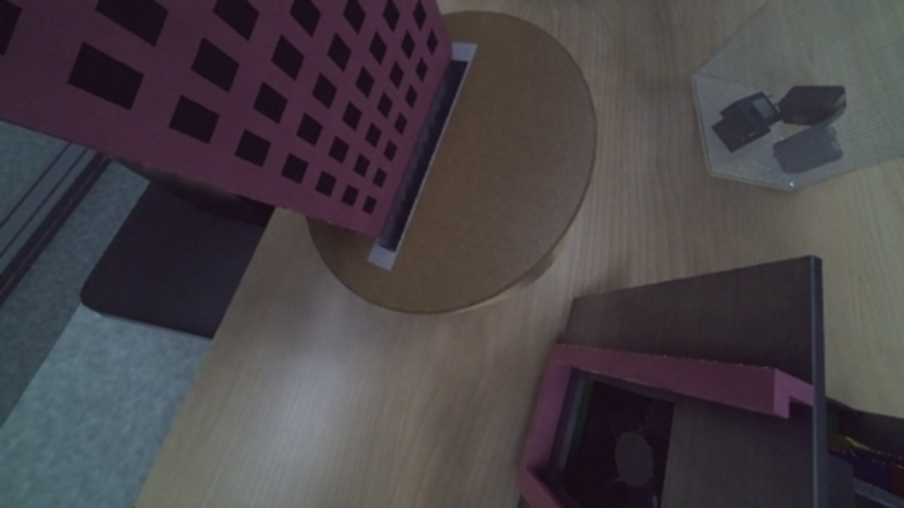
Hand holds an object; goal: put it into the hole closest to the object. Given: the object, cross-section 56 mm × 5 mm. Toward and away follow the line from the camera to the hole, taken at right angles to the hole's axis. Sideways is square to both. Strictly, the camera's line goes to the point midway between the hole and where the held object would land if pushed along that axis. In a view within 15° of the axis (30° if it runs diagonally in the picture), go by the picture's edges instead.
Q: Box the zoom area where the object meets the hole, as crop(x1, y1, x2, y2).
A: crop(170, 0, 570, 400)
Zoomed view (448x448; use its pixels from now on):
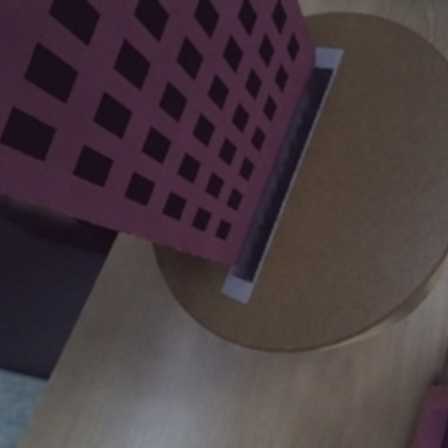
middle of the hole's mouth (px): (281, 173)
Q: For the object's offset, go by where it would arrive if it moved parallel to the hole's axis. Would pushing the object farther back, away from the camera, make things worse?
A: Yes
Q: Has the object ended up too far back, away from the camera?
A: Yes
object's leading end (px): (271, 162)
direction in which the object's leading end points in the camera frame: [0.31, 0.12, 0.94]
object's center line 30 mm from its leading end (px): (187, 68)
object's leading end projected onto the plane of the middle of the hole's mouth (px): (276, 166)
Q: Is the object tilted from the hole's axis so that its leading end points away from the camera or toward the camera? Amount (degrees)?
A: away, 1°
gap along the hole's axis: 0.24 cm
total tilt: 1°
